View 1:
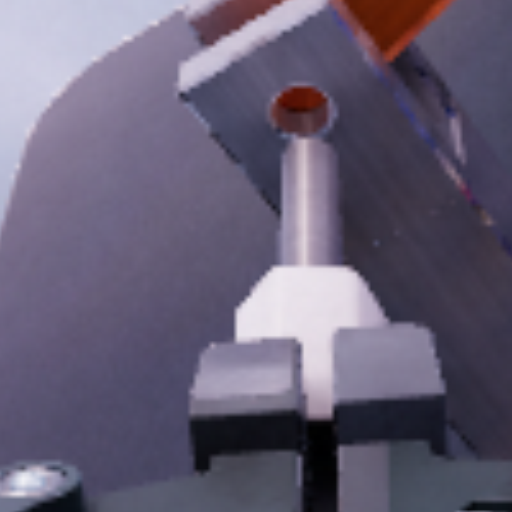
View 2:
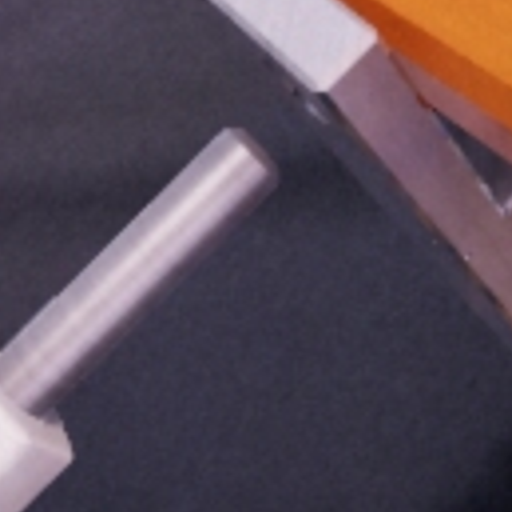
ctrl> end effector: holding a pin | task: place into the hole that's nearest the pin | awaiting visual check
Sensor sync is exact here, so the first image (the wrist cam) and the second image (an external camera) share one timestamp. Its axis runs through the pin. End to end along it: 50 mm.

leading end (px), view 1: (310, 157)
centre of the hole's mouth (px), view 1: (301, 112)
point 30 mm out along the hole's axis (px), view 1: (302, 276)
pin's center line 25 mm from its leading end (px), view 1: (311, 297)
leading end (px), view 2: (260, 147)
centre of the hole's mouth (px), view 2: (296, 90)
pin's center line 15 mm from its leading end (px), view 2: (127, 280)
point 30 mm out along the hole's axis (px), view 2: (27, 359)
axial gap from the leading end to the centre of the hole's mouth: 5.1 mm
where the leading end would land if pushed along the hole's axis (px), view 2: (306, 102)
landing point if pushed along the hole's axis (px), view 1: (309, 132)

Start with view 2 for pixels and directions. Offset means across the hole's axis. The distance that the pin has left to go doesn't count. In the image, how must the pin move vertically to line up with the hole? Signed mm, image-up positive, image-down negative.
+1.2 mm

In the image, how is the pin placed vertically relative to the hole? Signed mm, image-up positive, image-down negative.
-1.2 mm

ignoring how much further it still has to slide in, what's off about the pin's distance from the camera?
it's too far

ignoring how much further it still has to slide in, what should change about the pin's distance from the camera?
make it closer

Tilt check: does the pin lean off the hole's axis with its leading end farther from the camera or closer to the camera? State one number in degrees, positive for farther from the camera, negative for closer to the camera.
0.3

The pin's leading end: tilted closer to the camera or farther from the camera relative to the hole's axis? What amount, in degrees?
0.3° farther

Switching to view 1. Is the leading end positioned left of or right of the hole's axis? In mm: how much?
0.9 mm right

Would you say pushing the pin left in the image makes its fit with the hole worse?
No
